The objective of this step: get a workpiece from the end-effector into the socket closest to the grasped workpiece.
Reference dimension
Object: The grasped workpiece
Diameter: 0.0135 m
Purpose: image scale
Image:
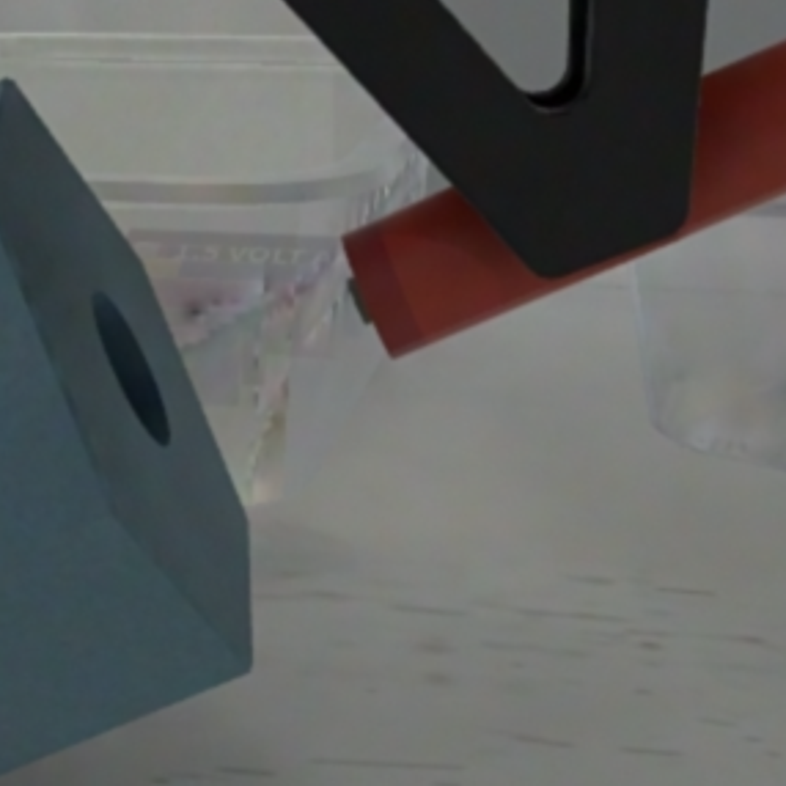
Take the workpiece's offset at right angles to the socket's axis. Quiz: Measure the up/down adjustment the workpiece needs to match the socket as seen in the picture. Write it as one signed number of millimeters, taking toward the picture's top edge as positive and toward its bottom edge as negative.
+3.4 mm
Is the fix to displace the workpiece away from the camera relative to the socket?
No
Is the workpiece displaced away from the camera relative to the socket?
Yes
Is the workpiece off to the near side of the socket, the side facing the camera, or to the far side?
far
